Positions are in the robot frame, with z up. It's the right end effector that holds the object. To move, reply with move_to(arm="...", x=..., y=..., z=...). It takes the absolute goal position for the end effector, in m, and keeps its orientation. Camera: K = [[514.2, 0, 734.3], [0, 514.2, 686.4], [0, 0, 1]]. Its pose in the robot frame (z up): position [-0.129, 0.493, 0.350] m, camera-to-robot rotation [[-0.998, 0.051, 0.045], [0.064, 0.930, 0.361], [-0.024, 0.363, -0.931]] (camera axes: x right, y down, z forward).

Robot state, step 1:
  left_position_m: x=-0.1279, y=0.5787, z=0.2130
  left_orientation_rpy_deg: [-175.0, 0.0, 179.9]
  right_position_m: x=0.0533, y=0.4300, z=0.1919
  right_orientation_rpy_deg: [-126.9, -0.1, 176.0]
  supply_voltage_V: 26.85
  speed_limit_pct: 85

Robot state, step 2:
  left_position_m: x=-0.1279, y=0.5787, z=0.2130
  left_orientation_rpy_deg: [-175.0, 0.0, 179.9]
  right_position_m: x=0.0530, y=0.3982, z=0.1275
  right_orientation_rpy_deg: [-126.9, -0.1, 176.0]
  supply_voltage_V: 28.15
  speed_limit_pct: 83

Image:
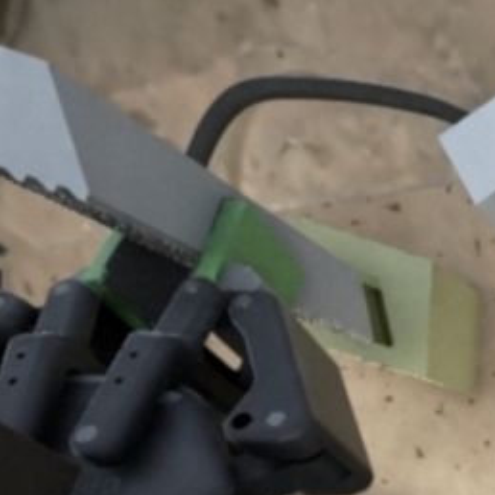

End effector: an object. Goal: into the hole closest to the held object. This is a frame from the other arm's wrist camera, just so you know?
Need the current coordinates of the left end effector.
x=-0.1279, y=0.5787, z=0.2130
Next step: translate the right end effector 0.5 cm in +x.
move_to(arm="right", x=0.0580, y=0.3982, z=0.1275)
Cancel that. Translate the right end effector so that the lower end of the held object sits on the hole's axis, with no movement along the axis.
move_to(arm="right", x=0.0563, y=0.3945, z=0.1275)
